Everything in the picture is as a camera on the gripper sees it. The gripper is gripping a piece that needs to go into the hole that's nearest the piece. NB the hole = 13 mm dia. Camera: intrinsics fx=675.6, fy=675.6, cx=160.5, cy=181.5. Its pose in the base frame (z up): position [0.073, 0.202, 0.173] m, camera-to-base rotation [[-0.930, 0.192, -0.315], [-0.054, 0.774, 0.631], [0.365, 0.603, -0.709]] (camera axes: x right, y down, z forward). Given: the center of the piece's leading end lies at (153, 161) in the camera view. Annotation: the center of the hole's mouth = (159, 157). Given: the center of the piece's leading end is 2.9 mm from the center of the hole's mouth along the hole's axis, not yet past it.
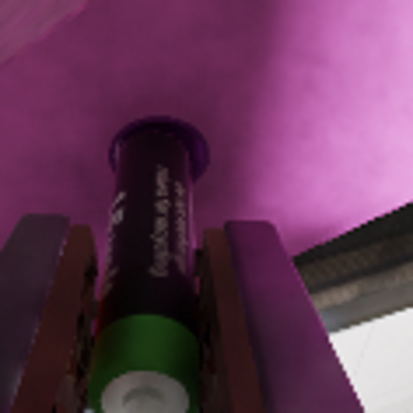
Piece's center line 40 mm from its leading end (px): (145, 374)
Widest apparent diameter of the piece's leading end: 72 px
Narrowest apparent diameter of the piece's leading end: 63 px
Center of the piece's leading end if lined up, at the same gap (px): (159, 170)
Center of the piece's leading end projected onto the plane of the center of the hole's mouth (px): (153, 148)

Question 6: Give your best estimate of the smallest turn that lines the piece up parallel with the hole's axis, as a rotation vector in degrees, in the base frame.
[-10, -2, 4]

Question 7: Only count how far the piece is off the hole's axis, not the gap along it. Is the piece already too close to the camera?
Yes

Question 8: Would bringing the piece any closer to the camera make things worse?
Yes

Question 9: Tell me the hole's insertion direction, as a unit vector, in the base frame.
[-0.35, -0.04, -0.94]

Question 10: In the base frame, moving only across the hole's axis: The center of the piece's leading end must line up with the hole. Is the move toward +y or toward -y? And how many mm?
+y, 1.6 mm

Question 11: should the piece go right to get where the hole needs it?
yes

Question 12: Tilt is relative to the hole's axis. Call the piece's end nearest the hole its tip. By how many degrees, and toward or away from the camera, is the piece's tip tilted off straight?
10.7 degrees, away from the camera.

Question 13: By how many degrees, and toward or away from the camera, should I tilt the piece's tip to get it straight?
10.7 degrees, toward the camera.

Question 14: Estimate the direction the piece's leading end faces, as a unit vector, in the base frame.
[-0.37, 0.14, -0.92]
